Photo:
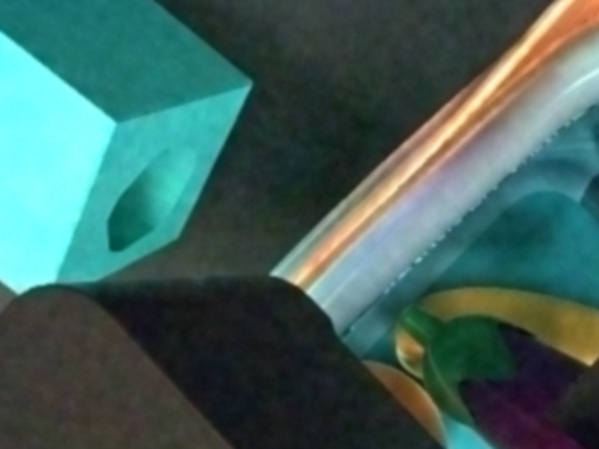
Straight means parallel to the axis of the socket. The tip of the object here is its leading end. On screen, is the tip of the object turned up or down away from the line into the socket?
down

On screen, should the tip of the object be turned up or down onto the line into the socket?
up

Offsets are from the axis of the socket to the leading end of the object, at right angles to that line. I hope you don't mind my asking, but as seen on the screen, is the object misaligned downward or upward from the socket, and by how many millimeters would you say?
Upward, 14.9 mm

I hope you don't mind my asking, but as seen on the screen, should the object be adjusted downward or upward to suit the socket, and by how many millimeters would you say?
Downward, 14.9 mm
